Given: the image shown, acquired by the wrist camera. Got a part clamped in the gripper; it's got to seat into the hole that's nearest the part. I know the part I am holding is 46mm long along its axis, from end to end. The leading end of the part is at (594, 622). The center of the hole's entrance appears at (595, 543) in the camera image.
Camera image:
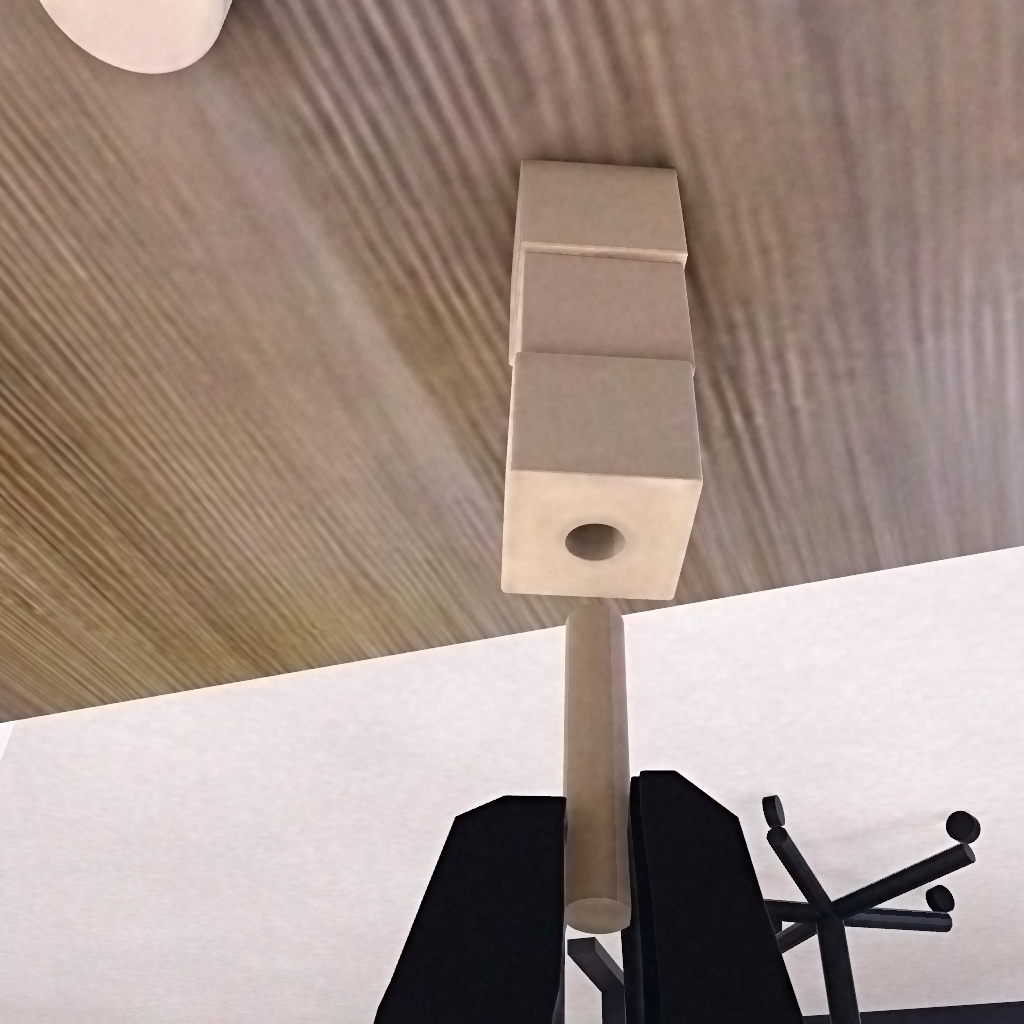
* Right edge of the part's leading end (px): (624, 622)
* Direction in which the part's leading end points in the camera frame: [0.05, -0.66, 0.75]
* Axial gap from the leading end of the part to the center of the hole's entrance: 15 mm
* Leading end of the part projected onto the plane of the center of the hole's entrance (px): (592, 542)

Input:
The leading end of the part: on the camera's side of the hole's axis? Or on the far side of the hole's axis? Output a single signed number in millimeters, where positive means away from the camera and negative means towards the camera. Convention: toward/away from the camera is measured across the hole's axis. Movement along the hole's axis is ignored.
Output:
0

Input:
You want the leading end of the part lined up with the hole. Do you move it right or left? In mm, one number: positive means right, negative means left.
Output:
0

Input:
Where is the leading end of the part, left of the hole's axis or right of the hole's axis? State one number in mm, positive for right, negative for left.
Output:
0

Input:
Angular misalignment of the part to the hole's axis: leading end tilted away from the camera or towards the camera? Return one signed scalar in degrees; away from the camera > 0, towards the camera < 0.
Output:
9

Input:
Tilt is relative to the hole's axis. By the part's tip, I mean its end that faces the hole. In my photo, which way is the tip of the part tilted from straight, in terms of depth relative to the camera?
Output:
Away from the camera
